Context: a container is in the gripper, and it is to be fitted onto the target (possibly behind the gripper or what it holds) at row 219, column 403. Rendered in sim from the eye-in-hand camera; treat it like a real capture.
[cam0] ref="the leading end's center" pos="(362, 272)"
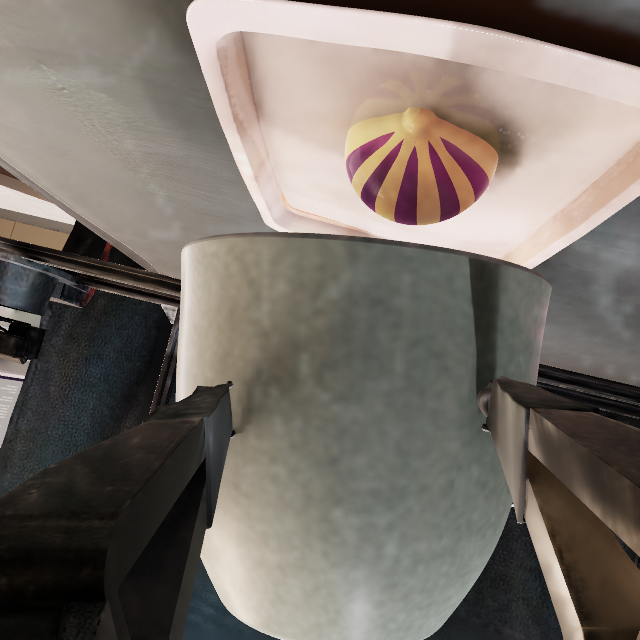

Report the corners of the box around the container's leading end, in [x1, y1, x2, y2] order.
[182, 230, 549, 298]
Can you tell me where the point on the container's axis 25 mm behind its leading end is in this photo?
(355, 343)
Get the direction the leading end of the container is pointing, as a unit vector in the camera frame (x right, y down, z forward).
[0.10, -0.99, 0.07]
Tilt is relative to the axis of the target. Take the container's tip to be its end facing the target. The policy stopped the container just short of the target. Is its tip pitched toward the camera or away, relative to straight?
Its tip is pitched toward the camera.
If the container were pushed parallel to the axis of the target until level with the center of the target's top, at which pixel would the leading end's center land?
(378, 205)
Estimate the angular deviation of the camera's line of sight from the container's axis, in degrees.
81
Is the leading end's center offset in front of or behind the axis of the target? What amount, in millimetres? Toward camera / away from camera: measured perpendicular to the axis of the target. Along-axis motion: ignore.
8.8 mm in front
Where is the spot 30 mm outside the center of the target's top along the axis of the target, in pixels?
(385, 297)
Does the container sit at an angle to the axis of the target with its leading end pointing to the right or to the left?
Left
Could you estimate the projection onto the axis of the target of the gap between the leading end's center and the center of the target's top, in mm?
25.1
